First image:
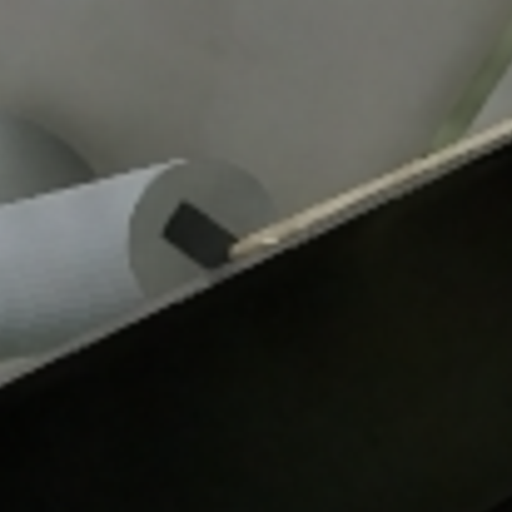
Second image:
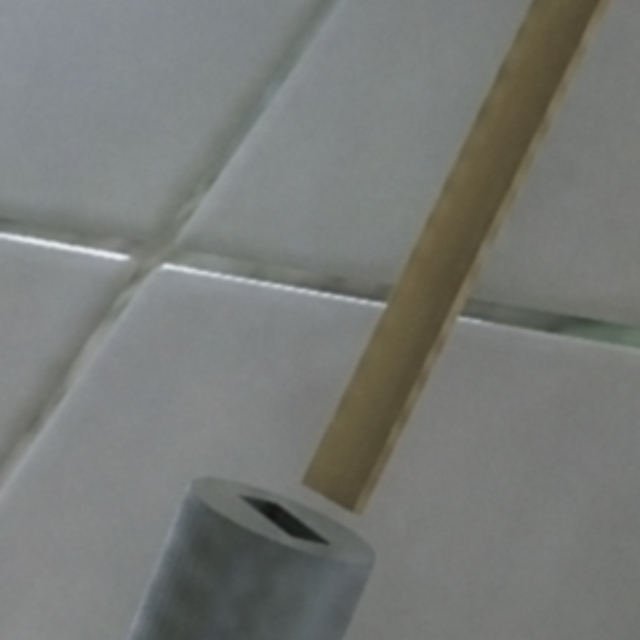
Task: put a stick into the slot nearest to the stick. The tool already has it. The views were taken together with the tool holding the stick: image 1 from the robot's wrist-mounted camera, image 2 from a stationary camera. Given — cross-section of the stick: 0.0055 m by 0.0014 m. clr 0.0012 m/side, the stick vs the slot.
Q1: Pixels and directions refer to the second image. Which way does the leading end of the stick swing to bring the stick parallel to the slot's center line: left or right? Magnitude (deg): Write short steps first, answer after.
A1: Leading end at (330, 499)
30 mm back along its center line: (512, 122)
If it were straight, that would be at (489, 111)
The difference has a component of 25.7 px right
At about 14.22 px/mm, that's 25.7 / 14.22 = 1.8 mm
Its back end leans asin(1.8 / 30) = 3° that way, so its leading end points left
Final answer: Right, 3 degrees
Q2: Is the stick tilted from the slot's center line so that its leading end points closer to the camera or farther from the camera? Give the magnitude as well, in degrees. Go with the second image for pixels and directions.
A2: Closer, 6 degrees
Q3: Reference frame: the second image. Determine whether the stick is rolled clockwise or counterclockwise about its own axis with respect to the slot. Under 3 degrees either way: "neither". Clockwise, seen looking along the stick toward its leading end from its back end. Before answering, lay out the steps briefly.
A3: Across its leading end, its midline runs from (304, 483) to (357, 514)
Matched to the slot, that would run from (309, 486) to (351, 512)
So it's rolled about 14° counterclockwise
Final answer: Counterclockwise
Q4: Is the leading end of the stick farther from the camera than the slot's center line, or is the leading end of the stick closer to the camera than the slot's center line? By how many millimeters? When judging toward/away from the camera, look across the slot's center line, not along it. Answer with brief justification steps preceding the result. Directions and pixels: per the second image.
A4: The second image: leading end at (330, 499), slot at (283, 519)
The first image: leading end at (259, 261), slot at (206, 243)
Let g be the gap along the axis, d the offset away from the second image's camera, and s the offset to the right in the second image
s ≈ 2.6 mm
In the second image it looks 2.6 mm out along the axis: 0.97 g + 0.22 d = 2.6
In the first image it looks 2.4 mm across the axis (down is positive): -0.99 d - 0.1 s = 2.4
Solving: g = 3.3 mm, d = -2.7 mm
Final answer: Closer, 2.7 mm
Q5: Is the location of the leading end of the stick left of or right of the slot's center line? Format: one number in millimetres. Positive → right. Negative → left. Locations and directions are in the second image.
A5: 2.6
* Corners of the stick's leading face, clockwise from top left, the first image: (233, 242), (289, 264), (285, 279), (229, 257)
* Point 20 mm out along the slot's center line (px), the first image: (316, 220)
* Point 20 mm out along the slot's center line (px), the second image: (385, 268)
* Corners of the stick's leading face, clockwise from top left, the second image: (298, 482), (309, 485), (363, 516), (352, 513)
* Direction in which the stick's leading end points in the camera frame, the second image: [-0.44, 0.89, 0.12]
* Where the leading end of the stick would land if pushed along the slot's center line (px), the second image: (313, 540)
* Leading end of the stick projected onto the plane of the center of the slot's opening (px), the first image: (241, 264)
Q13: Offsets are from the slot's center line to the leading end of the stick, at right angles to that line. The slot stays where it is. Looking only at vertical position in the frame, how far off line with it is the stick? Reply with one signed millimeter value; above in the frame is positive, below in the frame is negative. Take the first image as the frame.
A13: -2.4 mm
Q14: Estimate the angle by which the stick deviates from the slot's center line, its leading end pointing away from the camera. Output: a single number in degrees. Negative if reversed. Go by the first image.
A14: -3
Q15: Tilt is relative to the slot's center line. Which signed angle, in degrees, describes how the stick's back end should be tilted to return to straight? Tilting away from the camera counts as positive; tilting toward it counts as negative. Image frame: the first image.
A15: -3°
